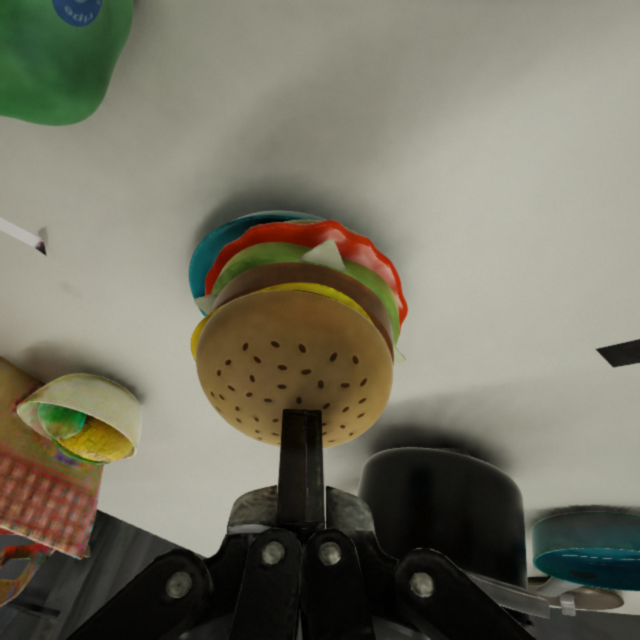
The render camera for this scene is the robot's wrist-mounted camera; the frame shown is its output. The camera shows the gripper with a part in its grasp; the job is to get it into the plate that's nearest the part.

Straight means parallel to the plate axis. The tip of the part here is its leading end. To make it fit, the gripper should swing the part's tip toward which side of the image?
Right

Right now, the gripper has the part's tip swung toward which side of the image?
Left

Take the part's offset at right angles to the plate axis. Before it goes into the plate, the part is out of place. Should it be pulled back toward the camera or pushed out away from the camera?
Pushed out

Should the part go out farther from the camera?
Yes

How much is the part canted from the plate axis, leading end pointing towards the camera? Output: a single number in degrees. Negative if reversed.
-9

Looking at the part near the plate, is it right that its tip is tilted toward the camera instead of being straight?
No

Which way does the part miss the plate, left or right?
right

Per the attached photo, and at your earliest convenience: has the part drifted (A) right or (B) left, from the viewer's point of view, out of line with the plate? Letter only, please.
A

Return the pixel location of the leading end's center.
(311, 293)

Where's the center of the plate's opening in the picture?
(291, 306)

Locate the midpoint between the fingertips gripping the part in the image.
(300, 430)

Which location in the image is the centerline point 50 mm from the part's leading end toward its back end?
(294, 384)

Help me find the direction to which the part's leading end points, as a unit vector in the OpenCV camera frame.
[0.10, -0.64, 0.76]

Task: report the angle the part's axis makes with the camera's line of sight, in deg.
37°

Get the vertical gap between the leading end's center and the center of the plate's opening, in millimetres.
7.4 mm

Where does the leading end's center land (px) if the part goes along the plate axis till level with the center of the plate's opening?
(314, 281)

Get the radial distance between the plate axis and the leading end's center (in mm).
21.1 mm
